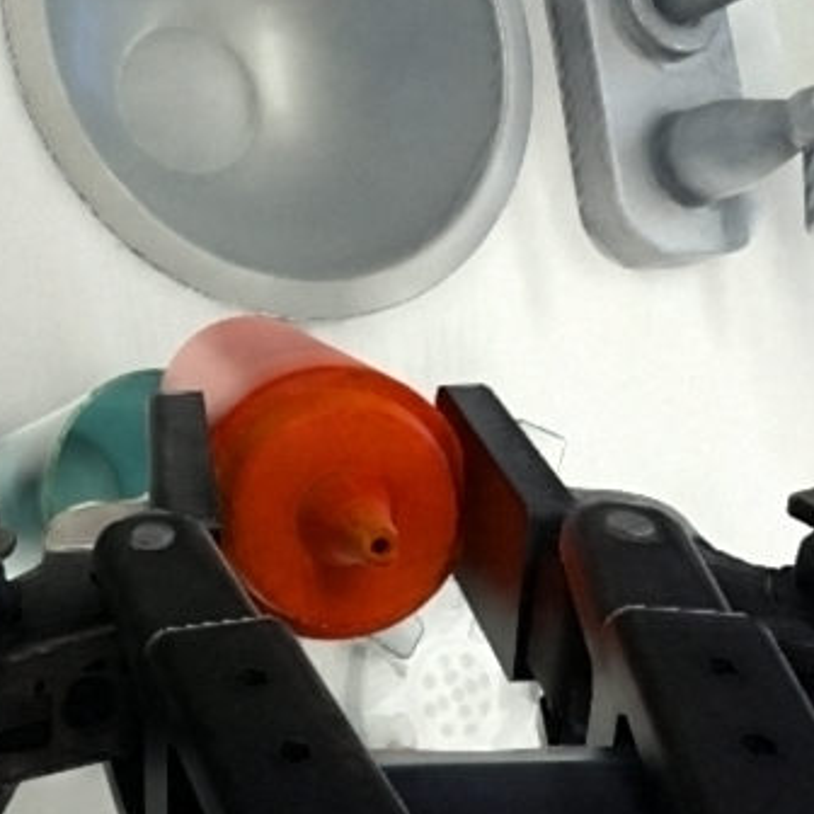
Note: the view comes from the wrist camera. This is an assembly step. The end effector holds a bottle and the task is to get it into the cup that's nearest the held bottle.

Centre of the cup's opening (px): [165, 491]
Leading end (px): [247, 404]
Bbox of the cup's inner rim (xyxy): [54, 374, 268, 610]
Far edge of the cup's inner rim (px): [267, 472]
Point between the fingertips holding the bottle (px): [313, 450]
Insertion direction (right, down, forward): [-0.37, 0.16, 0.92]
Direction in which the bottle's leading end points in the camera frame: [-0.01, -0.10, 1.00]
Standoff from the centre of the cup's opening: 9 mm
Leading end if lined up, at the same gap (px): [184, 489]
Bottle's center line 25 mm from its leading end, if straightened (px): [317, 388]
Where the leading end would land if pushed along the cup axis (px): [226, 409]
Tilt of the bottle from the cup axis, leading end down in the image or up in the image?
Up
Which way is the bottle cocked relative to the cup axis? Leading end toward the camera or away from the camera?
Away
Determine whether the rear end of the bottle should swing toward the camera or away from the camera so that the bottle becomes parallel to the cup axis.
Away
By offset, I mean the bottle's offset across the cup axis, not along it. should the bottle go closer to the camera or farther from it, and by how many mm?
closer to the camera, 16 mm
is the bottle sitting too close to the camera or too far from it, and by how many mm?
too far from the camera, 16 mm
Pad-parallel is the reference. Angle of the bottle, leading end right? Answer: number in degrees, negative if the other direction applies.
-1
